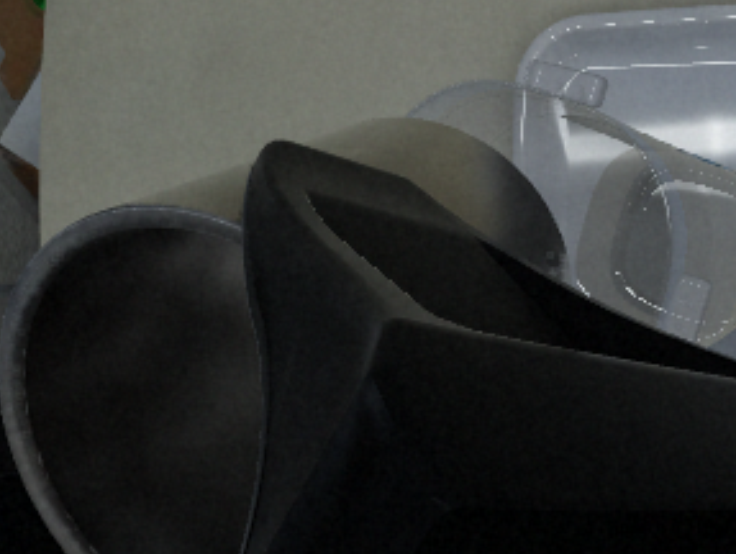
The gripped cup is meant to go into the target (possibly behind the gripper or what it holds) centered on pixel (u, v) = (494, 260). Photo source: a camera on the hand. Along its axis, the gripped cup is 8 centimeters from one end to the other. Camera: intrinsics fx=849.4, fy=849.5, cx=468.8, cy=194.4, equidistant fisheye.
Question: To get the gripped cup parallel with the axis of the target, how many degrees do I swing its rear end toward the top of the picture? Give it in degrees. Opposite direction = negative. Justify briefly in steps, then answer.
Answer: Leading end at (404, 285)
50 mm back along its center line: (296, 383)
If it were straight, that would be at (228, 302)
The difference has a component of 84.4 px toward the bottom of the picture
At about 6.37 px/mm, that's 84.4 / 6.37 = 13.2 mm
Its rear end leans asin(13.2 / 50) = 15° that way, so its leading end points toward the top of the picture
So: 15
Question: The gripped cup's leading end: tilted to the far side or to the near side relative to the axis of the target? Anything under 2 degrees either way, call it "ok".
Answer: far side
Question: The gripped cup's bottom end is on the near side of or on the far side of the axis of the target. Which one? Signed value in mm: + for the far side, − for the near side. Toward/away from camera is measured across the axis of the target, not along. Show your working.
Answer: Leading end at (404, 285), target at (494, 260)
Gap along the axis ≈ 18.6 mm
Pushed straight in, it lands at (451, 280)
Its miss has a component of 44.7 px to the far side
Scale that way ≈ 3.93 px/mm
Offset = 44.7 / 3.93 = 11.4 mm
So: 11.4
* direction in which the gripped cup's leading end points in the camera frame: [0.27, -0.21, 0.94]
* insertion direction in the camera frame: [0.50, 0.03, 0.87]
